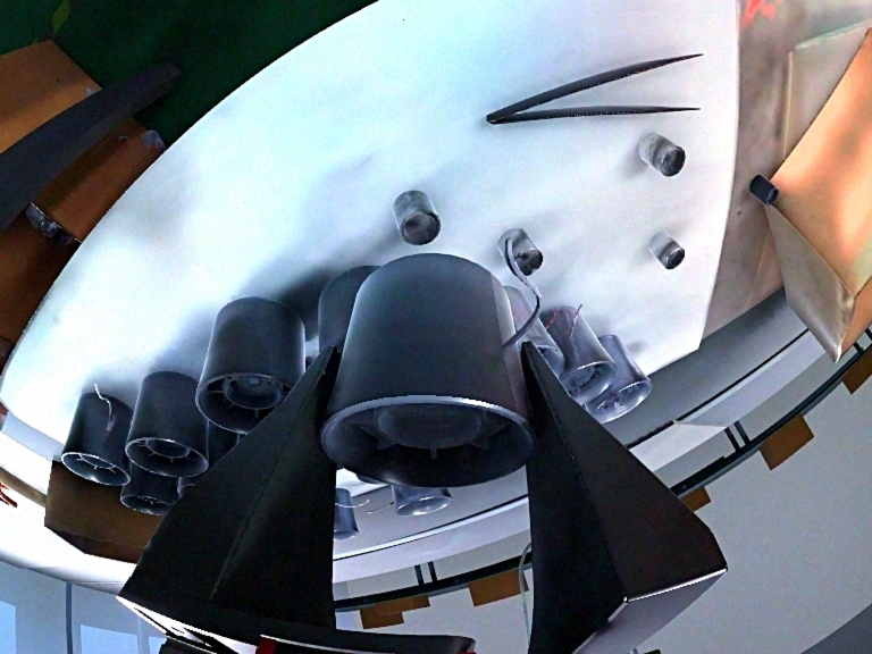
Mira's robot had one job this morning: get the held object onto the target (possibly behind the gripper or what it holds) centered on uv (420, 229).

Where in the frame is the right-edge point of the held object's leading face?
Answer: [509, 302]
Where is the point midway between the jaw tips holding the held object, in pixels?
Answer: [430, 380]
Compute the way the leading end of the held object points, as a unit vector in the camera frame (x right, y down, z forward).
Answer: [0.01, -0.74, 0.67]
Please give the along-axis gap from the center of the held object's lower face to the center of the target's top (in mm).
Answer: 44.6 mm
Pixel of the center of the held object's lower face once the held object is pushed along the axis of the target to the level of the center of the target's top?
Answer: [408, 240]
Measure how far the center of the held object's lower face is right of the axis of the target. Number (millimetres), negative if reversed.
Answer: -6.2
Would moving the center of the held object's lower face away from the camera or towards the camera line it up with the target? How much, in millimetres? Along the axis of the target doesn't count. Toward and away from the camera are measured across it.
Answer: towards, 3.7 mm
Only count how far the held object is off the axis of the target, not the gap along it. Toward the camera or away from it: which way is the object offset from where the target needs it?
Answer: Away
